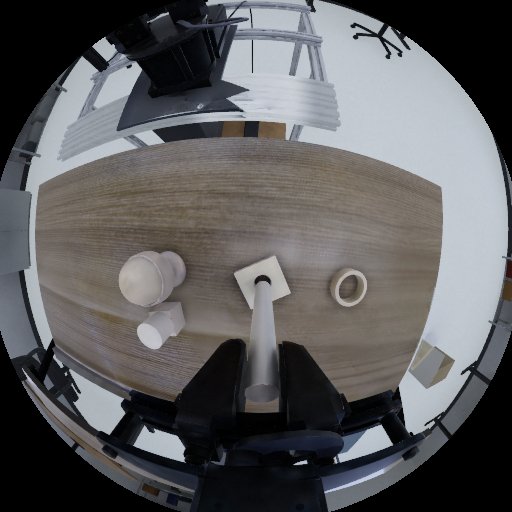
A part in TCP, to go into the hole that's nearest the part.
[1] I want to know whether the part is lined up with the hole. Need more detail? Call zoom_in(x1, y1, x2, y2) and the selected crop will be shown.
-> zoom_in(220, 240, 320, 340)
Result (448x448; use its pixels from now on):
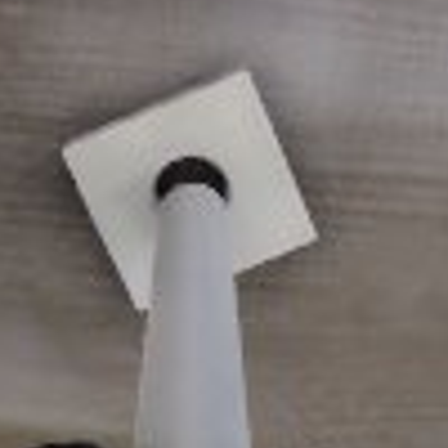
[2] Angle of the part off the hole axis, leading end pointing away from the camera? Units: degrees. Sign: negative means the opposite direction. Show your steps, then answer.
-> If it were straight, the part would be seen about 17° from end-on
It's seen about 22° from end-on
Its back end leans 22 - 17 = 5° further from the camera, so its leading end points nearer to the camera
So: -5
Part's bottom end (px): (192, 215)
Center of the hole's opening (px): (191, 194)
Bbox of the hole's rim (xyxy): [153, 157, 228, 230]
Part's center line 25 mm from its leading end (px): (194, 264)
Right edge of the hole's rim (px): (229, 191)
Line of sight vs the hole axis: 15°
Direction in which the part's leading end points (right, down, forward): [0.02, -0.21, 0.98]
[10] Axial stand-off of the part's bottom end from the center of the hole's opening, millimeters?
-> Can't tell exactly from this far: roughly 0 to 20 mm. A closer look would help.
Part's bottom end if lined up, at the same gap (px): (192, 205)
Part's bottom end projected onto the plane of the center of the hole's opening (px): (191, 203)
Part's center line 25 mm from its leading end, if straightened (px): (195, 253)
